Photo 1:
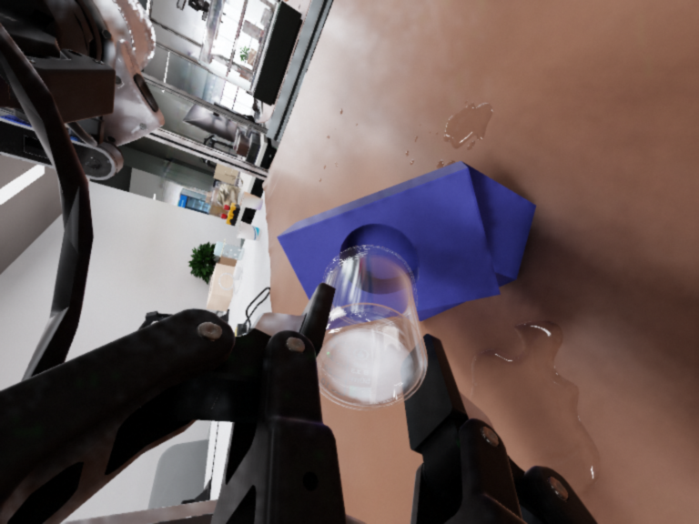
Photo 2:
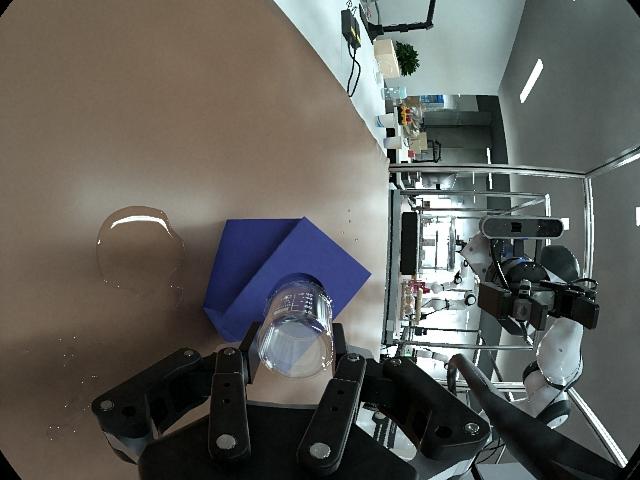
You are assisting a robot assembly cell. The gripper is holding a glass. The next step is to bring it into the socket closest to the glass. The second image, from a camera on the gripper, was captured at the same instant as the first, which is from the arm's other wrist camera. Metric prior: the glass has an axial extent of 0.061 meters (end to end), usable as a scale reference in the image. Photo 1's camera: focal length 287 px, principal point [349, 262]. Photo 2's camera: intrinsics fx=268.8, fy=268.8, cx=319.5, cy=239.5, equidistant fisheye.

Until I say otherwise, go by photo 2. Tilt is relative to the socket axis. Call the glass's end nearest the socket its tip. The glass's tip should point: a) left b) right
a
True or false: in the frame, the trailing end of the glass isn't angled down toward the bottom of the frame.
False
